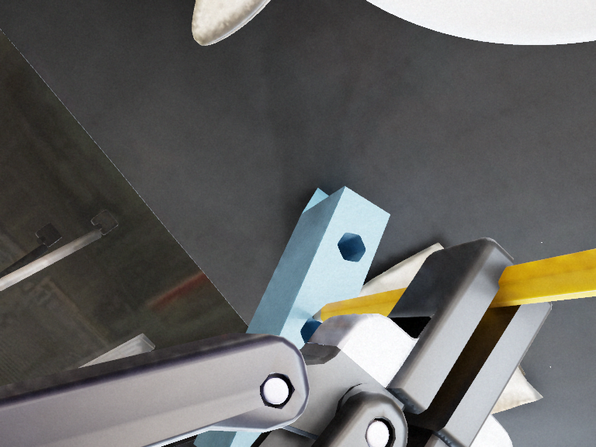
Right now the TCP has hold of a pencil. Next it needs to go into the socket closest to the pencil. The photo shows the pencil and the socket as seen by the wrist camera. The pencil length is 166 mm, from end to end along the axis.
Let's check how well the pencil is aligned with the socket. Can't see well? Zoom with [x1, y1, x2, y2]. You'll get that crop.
[260, 250, 390, 380]
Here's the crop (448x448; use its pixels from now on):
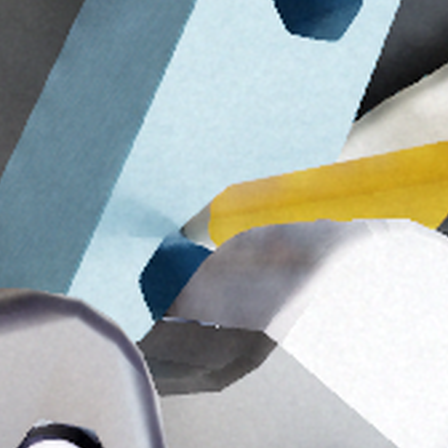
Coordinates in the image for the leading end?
[183, 231]
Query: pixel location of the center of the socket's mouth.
[192, 287]
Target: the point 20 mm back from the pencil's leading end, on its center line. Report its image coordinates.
[270, 218]
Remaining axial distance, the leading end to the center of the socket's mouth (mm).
0.6 mm
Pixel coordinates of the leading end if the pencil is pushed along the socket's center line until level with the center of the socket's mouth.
[181, 232]
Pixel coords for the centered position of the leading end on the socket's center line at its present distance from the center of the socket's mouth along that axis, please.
[195, 287]
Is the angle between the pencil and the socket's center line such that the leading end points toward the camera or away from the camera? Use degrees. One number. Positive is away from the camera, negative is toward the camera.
-1
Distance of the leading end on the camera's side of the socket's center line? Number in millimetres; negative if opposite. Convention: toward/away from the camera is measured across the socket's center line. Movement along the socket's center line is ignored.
0.5
